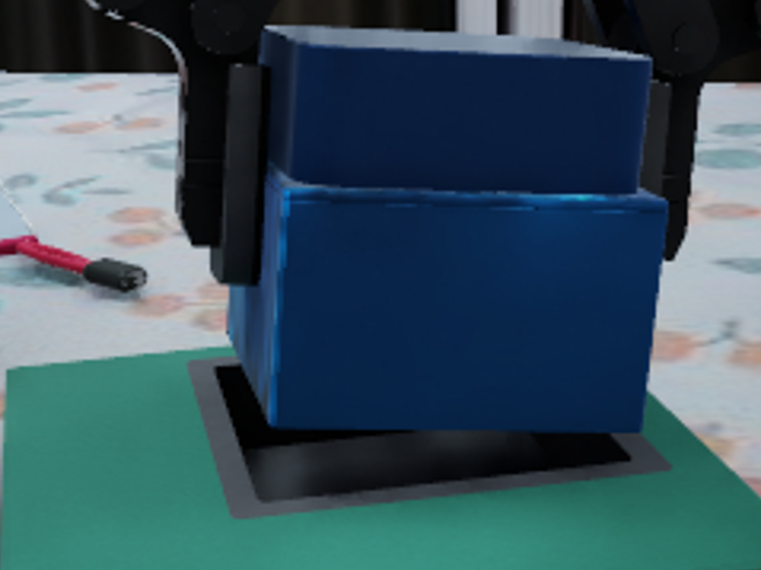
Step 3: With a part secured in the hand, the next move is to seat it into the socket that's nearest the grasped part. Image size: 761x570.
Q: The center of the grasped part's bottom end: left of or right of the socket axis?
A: Right

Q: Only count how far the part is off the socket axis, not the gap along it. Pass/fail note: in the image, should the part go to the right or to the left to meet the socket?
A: To the left

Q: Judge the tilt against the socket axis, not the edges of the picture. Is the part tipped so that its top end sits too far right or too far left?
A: right

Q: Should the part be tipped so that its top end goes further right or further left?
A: left

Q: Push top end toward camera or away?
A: toward

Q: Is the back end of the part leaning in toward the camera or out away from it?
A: away

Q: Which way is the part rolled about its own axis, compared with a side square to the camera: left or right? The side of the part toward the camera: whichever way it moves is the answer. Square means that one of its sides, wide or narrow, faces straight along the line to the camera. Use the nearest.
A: Right

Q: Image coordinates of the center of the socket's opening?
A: (403,409)

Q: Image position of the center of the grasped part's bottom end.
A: (415,377)

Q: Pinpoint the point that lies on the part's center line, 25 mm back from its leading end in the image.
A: (426,243)

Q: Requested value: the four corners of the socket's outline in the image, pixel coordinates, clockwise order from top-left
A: (212,366), (518,335), (634,461), (258,503)

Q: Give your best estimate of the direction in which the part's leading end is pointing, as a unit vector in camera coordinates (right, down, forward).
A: [-0.05, 0.97, 0.23]

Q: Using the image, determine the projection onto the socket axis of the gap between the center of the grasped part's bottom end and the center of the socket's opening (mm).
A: 6.8

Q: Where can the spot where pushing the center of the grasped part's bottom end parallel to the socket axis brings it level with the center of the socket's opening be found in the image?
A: (416,412)

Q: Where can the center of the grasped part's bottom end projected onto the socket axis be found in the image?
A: (402,375)

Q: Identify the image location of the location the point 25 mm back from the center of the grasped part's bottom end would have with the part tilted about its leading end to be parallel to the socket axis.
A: (412,246)

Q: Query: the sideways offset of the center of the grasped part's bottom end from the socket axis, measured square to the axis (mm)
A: 2.7
